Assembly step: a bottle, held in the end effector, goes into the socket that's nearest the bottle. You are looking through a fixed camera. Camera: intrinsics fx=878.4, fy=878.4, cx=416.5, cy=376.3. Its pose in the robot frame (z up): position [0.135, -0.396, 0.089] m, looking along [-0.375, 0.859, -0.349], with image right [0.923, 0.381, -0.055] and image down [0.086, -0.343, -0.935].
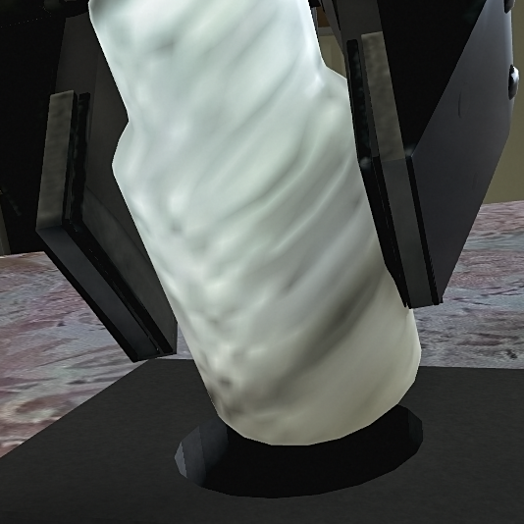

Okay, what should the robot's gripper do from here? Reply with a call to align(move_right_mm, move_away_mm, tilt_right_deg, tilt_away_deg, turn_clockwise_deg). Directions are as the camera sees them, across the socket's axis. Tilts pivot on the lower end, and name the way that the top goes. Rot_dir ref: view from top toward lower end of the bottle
align(-3.5, -0.4, 10, 18, 0)
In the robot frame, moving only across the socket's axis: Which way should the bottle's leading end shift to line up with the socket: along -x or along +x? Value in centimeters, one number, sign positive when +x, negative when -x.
-0.28
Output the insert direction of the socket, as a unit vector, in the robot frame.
[0.00, 0.00, -1.00]
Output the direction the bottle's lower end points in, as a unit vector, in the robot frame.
[-0.02, 0.35, -0.94]
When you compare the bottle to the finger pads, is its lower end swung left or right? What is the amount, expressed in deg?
0°
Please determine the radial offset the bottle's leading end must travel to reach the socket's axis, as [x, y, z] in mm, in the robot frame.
[-2.8, -2.1, 0.0]
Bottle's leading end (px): [320, 379]
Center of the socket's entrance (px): [301, 438]
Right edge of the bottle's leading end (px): [420, 355]
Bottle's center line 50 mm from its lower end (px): [205, 20]
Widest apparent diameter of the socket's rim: 249 px
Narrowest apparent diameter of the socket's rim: 101 px
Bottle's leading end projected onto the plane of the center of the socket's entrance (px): [325, 435]
